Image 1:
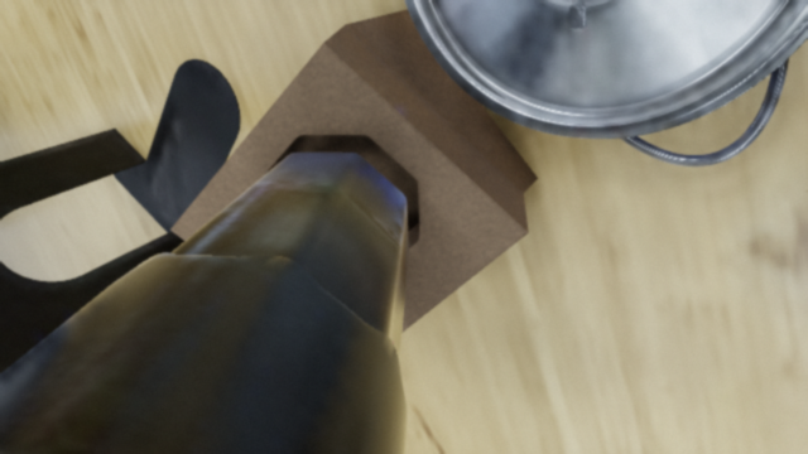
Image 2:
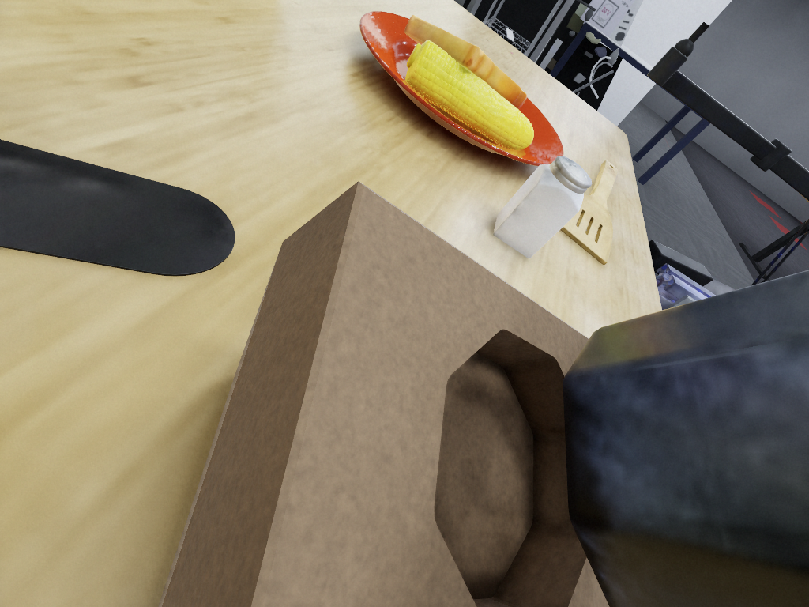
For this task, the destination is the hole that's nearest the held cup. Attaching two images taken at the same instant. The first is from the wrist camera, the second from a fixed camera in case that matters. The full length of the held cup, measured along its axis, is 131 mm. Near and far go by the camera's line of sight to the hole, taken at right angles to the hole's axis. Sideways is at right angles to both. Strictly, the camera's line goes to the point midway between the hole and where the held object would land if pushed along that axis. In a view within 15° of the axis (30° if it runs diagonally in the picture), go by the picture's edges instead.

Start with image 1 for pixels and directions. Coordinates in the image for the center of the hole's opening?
[340, 209]

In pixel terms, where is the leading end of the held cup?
[333, 222]

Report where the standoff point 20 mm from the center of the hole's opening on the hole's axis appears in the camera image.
[328, 236]

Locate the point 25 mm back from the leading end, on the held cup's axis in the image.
[313, 260]

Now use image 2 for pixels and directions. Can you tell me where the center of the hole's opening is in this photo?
[530, 466]

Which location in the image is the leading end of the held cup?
[626, 466]

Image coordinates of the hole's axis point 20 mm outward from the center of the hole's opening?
[626, 473]

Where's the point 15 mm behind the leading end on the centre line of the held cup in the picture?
[721, 470]

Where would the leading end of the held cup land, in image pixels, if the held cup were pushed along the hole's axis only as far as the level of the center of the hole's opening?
[541, 460]

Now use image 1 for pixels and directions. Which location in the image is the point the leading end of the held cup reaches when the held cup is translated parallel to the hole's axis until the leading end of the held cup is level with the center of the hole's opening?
[344, 198]

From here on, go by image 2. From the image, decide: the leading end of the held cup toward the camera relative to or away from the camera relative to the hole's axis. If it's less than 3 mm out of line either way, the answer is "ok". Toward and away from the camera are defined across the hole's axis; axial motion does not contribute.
away

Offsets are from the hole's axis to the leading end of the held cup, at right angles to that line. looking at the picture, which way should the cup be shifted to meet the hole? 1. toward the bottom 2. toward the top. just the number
1

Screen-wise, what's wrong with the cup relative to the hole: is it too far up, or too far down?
It's too far up on the screen.

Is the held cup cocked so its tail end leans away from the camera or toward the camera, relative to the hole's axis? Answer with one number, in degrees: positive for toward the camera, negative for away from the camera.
-1

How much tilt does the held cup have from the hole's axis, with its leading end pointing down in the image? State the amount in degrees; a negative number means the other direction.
1
